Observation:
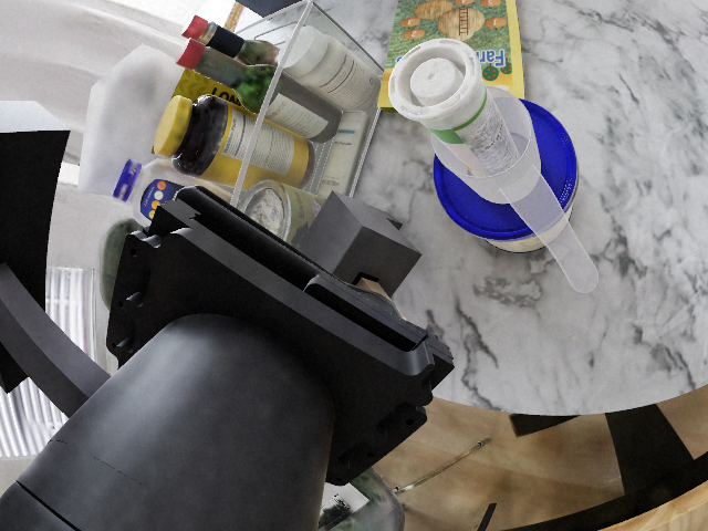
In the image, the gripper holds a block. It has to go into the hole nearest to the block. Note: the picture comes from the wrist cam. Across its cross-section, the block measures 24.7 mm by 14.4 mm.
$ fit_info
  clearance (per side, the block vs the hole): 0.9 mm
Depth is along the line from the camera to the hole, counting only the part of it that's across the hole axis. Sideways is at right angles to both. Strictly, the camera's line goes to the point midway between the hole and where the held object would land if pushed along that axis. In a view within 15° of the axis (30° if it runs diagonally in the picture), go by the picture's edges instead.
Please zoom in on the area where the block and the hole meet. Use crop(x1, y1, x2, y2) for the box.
crop(310, 230, 430, 350)
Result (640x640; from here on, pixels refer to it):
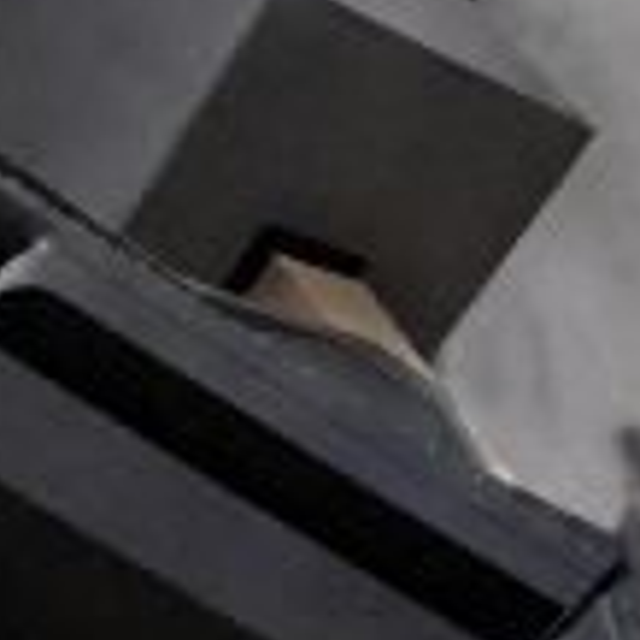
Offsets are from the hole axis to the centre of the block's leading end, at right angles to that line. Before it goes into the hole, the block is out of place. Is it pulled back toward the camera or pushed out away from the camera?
Pushed out
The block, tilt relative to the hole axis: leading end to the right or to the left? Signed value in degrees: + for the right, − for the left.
-2
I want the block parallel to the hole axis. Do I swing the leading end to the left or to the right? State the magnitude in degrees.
right, 2°
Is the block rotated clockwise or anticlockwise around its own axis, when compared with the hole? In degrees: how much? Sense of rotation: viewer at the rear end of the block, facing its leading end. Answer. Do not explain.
clockwise, 1°
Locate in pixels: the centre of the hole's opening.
(257,329)
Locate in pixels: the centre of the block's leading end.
(262,348)
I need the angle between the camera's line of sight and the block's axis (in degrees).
48°
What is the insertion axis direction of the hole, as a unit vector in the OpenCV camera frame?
[-0.35, -0.54, 0.76]
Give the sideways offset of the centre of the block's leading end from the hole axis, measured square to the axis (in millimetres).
1.8 mm
